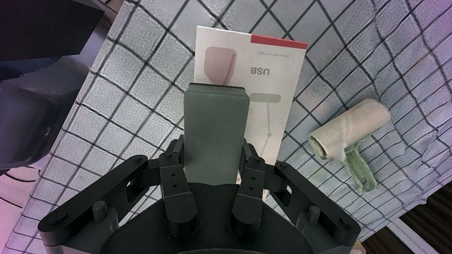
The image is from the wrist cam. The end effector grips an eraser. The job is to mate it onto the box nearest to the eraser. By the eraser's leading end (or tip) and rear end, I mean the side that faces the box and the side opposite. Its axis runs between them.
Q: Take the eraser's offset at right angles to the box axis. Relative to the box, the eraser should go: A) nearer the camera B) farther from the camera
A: B
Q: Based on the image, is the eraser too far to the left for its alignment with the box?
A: Yes
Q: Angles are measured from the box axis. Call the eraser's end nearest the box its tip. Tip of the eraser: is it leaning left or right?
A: Right.
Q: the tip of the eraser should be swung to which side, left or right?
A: left
